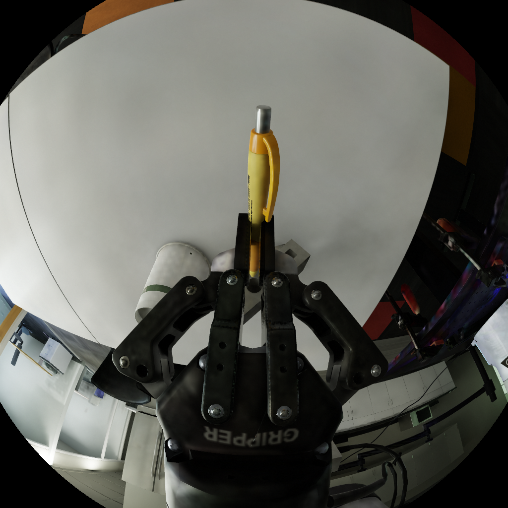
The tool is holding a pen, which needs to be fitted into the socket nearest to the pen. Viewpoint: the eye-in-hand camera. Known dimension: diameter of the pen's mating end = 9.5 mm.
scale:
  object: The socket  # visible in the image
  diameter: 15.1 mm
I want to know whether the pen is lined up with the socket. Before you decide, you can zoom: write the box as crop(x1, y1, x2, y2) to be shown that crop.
crop(200, 220, 300, 320)
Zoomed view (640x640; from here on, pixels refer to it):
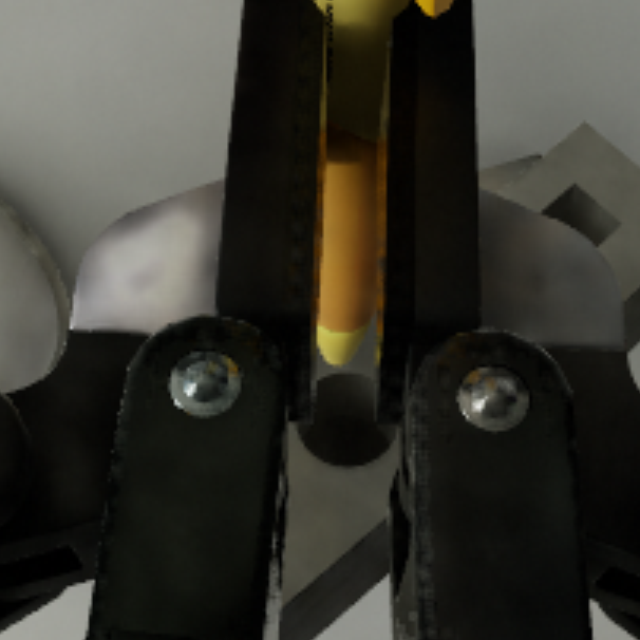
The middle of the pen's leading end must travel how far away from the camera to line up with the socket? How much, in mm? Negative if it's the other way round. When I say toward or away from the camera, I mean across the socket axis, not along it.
-5
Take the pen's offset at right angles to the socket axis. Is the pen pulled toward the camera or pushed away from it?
pushed
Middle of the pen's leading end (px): (338, 352)
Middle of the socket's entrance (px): (347, 419)
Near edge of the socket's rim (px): (344, 467)
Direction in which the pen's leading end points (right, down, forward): [-0.03, 0.52, 0.85]
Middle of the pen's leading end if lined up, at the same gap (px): (349, 383)
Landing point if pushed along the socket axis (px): (336, 390)
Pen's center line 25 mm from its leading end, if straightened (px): (341, 264)
